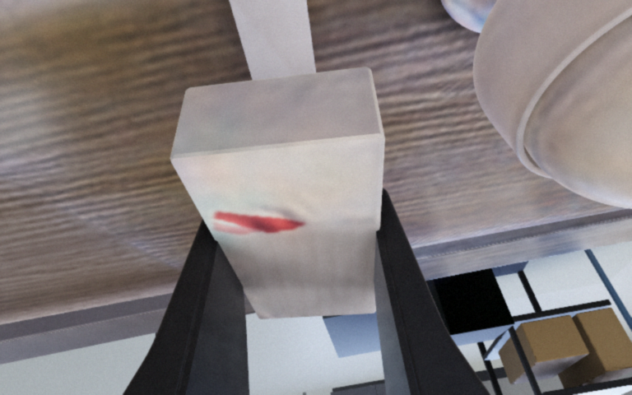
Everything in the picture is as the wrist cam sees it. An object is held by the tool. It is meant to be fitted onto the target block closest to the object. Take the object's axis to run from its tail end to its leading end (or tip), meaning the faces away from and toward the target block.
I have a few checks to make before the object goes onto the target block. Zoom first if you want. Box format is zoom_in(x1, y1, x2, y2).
zoom_in(10, 0, 400, 390)
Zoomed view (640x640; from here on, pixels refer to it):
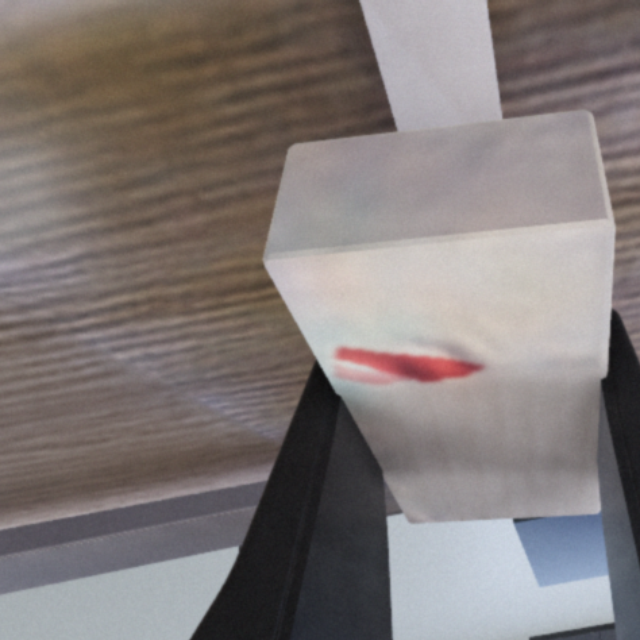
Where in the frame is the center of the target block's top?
(458, 163)
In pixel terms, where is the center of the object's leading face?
(475, 319)
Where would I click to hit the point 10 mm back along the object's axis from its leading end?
(475, 387)
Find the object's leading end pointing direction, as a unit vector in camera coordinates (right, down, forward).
[-0.02, -0.80, 0.60]
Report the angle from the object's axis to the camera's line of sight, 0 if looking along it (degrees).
53
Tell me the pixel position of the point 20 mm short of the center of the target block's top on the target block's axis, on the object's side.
(471, 263)
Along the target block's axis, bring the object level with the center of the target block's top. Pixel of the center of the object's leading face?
(456, 172)
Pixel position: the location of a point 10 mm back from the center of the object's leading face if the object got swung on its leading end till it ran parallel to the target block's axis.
(484, 386)
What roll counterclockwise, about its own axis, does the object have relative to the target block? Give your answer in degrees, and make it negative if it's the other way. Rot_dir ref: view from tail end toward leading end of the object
-1
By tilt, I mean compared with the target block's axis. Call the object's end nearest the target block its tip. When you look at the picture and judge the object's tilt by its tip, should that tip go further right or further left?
The tip should go further left.
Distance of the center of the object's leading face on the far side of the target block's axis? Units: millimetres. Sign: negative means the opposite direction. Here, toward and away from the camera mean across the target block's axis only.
1.7
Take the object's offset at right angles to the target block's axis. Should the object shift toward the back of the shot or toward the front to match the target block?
Toward the front
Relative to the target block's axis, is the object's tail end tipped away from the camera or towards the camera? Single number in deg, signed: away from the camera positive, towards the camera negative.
-1
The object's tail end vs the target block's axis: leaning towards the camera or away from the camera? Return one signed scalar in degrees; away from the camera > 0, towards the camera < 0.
-1
